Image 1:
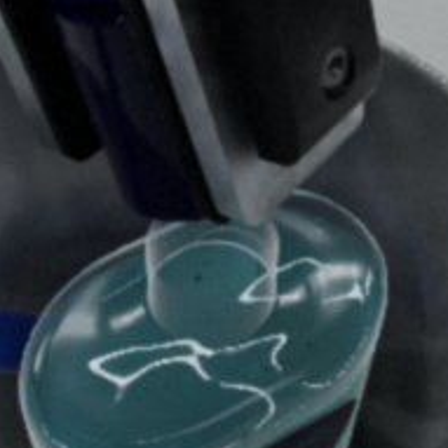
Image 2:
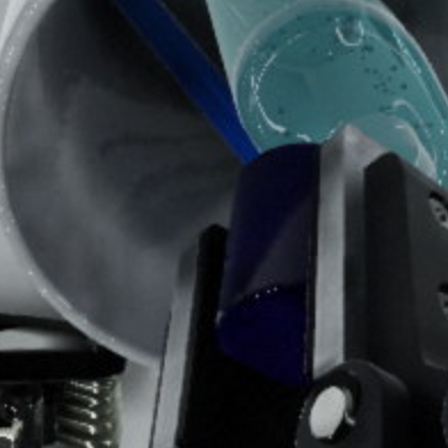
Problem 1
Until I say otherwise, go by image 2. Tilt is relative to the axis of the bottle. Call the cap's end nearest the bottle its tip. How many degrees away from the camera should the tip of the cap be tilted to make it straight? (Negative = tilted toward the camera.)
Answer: 9.0°
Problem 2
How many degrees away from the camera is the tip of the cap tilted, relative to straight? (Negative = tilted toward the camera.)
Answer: -9.0°
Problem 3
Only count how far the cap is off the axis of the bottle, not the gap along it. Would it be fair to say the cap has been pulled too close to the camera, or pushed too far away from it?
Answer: pulled
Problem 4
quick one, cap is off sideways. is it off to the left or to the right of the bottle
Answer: to the left
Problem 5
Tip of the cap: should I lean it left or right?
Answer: Left.
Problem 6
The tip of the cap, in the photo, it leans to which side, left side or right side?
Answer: right
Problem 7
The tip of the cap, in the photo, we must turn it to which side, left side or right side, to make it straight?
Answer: left
